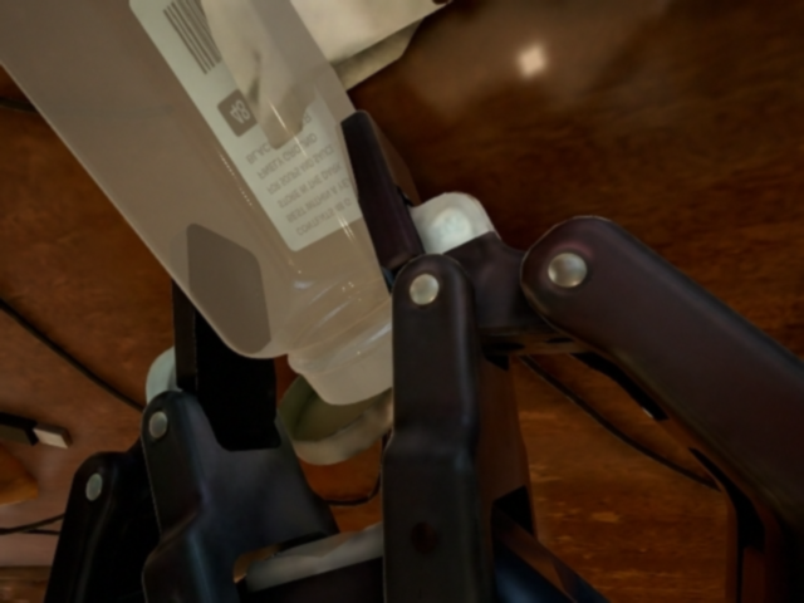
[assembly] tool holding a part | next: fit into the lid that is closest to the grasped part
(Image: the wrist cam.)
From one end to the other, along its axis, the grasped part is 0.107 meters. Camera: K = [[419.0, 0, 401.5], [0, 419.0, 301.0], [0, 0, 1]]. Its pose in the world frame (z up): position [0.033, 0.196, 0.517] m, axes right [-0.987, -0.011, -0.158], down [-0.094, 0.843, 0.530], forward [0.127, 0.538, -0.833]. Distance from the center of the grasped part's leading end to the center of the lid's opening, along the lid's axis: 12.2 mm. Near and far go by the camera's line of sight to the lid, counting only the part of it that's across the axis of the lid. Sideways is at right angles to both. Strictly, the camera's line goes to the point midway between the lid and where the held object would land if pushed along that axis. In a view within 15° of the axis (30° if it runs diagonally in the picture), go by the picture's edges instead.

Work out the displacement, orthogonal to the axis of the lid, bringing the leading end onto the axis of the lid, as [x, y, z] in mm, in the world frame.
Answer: [21.7, 11.4, -9.5]
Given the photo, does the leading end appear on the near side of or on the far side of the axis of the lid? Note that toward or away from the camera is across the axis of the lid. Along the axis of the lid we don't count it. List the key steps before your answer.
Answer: Leading end at (379, 354), lid at (336, 383)
Gap along the axis ≈ 12.2 mm
Pushed straight in, it lands at (400, 386)
Its miss has a component of 39.8 px to the near side
Scale that way ≈ 1.82 px/mm
Offset = 39.8 / 1.82 = 21.9 mm
So: near side
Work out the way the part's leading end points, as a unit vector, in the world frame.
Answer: [-0.50, 0.86, 0.07]
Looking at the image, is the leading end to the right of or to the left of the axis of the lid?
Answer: right
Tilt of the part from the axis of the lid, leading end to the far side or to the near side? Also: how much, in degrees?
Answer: near side, 5°
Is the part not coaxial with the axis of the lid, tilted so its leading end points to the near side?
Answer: yes
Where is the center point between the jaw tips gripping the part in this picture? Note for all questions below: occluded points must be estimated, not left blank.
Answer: (286, 193)
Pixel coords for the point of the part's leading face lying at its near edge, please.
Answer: (403, 379)
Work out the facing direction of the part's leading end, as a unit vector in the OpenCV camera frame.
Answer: [0.47, 0.81, 0.35]
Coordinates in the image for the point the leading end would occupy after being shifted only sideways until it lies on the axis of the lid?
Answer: (315, 355)
